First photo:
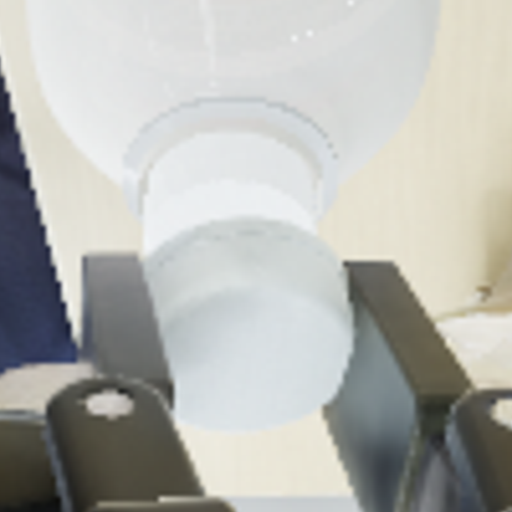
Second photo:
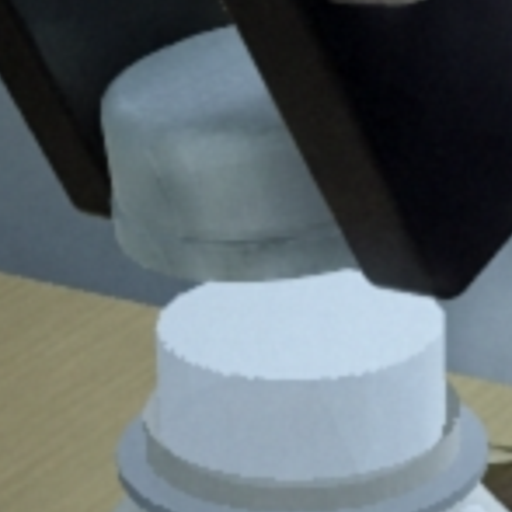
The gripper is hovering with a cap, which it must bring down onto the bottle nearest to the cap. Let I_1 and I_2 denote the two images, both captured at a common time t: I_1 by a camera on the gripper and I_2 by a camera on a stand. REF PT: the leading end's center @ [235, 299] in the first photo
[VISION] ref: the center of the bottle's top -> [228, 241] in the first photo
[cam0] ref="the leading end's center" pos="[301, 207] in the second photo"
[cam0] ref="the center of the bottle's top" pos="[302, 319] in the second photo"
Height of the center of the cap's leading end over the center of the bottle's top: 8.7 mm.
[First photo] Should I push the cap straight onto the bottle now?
No. Swing the cap's tail end 6° to the left and 5° further from the camera, pivoting on its leading end. Move the cap 1.5 mm nearer to the camera. Then guide it straight on.
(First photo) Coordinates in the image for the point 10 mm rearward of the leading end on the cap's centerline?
[244, 356]
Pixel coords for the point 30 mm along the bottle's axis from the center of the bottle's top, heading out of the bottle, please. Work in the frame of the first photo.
[226, 430]
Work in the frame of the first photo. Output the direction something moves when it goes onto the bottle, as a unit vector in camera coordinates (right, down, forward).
[0.10, -0.76, 0.64]
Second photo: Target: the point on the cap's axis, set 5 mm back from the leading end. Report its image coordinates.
[290, 147]
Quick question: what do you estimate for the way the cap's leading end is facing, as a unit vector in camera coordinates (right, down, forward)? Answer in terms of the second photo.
[0.09, 0.91, 0.41]
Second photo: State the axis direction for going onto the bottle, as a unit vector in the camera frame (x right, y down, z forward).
[-0.05, 0.92, 0.38]
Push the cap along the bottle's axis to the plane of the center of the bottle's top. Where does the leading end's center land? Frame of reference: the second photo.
[303, 310]
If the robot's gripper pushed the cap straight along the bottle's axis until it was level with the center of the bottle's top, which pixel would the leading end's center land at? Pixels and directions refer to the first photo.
[235, 249]
